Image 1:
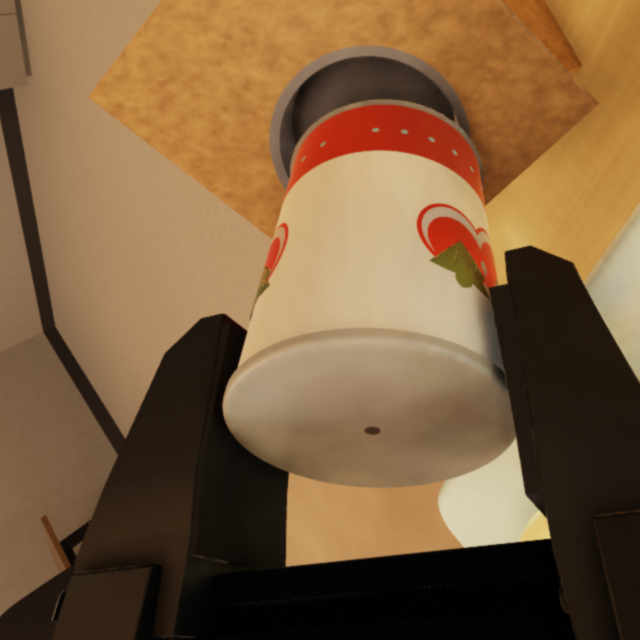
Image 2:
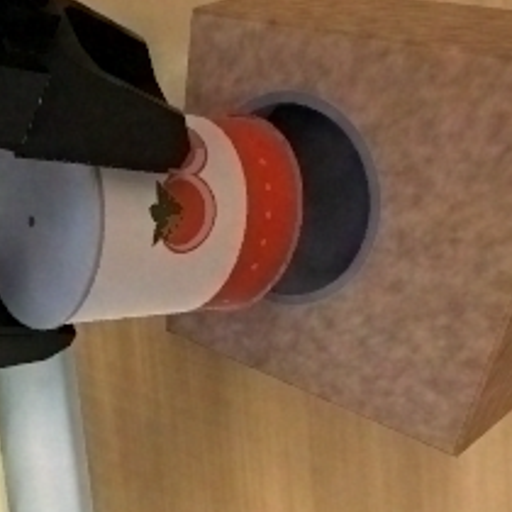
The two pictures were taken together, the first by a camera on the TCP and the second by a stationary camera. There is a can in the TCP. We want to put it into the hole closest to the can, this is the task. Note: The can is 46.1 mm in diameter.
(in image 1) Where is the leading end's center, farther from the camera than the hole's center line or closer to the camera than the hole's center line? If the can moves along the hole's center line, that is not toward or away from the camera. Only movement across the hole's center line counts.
Farther

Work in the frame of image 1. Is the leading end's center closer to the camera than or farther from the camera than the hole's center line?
Farther

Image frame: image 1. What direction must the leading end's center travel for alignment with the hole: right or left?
Left

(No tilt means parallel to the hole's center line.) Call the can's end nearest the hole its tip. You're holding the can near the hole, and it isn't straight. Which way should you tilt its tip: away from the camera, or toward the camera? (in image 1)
away

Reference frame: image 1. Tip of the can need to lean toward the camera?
No

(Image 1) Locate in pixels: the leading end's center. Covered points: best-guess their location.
[386, 181]

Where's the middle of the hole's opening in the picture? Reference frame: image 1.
[370, 146]

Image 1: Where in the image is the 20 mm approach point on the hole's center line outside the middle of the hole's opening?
[365, 176]

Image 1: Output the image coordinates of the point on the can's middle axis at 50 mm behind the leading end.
[375, 373]

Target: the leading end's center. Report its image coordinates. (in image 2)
[229, 216]

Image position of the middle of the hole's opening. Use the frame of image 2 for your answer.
[282, 204]

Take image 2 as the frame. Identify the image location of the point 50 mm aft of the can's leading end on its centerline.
[67, 220]

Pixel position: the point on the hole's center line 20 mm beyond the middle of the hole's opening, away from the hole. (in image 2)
[233, 228]

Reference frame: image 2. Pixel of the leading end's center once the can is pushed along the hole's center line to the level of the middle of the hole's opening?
[262, 200]

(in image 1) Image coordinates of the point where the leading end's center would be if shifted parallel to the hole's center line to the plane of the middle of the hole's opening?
[388, 160]
